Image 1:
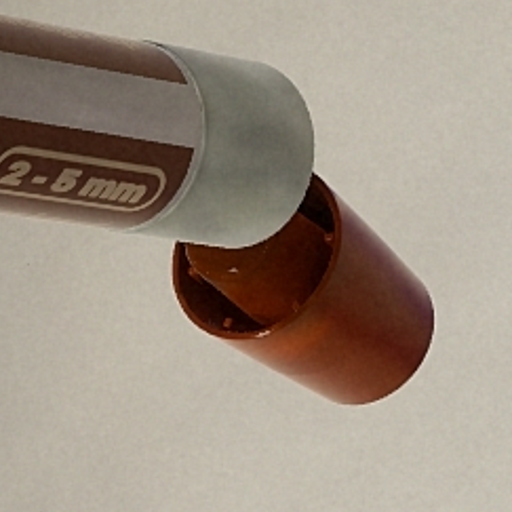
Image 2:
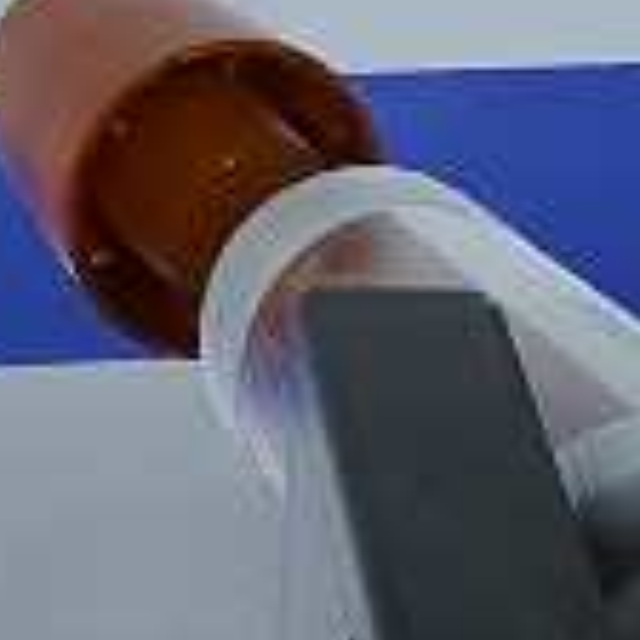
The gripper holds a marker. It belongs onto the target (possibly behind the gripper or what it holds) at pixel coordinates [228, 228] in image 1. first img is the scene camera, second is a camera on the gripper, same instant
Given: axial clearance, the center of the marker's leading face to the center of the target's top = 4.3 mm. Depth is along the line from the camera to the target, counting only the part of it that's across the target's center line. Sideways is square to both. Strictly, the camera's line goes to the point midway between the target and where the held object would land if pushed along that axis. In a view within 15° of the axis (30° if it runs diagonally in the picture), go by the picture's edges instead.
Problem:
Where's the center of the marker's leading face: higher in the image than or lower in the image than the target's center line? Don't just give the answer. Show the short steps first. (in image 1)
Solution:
Leading end at [241, 154], target at [228, 228]
Gap along the axis ≈ 4.3 mm
Pushed straight on, it lands at [263, 171]
Its miss has a component of 66.7 px up in the image
Scale that way ≈ 10.74 px/mm
Offset = 66.7 / 10.74 = 6.2 mm
Answer: Higher
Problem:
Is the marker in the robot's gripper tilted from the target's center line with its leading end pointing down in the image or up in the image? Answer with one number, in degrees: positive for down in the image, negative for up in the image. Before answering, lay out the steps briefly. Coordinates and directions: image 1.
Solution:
Leading end at [241, 154]
30 mm back along its center line: [29, 119]
If it were straight, that would be at [77, 26]
The difference has a component of 102.2 px down in the image
At about 11.39 px/mm, that's 102.2 / 11.39 = 9.0 mm
Its rear end leans asin(9.0 / 30) = 17° that way, so its leading end points up in the image
Answer: -17
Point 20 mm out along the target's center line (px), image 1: [120, 147]
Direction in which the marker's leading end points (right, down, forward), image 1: [0.55, 0.09, 0.83]
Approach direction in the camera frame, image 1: [0.41, 0.37, 0.83]
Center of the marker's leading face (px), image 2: [365, 332]
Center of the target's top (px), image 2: [260, 234]
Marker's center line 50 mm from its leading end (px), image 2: [532, 499]
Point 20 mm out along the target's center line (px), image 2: [394, 364]
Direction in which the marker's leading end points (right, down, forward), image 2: [-0.06, -0.17, 0.98]
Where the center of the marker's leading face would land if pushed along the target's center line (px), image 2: [337, 305]
